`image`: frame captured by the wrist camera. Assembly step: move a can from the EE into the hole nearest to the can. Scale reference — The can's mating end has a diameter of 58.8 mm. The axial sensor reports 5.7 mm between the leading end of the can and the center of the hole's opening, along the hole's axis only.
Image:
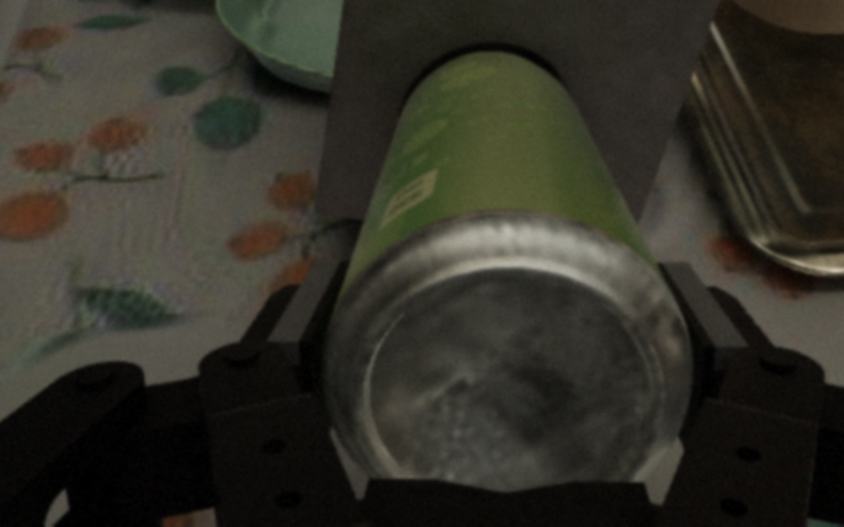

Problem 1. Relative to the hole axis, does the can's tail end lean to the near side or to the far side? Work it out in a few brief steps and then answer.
Leading end at (489, 135)
50 mm back along its center line: (490, 187)
If it were straight, that would be at (512, 215)
The difference has a component of 30.4 px to the near side
At about 3.21 px/mm, that's 30.4 / 3.21 = 9.5 mm
Its tail end leans asin(9.5 / 50) = 11° that way, so its leading end points to the far side
So: near side
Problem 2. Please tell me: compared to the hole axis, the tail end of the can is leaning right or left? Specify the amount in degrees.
left, 4°
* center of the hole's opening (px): (487, 129)
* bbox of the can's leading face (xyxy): [404, 51, 574, 214]
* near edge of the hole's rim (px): (463, 46)
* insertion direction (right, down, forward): [-0.10, -0.47, 0.88]
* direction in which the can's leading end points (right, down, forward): [0.02, -0.32, 0.95]
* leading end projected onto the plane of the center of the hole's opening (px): (487, 128)
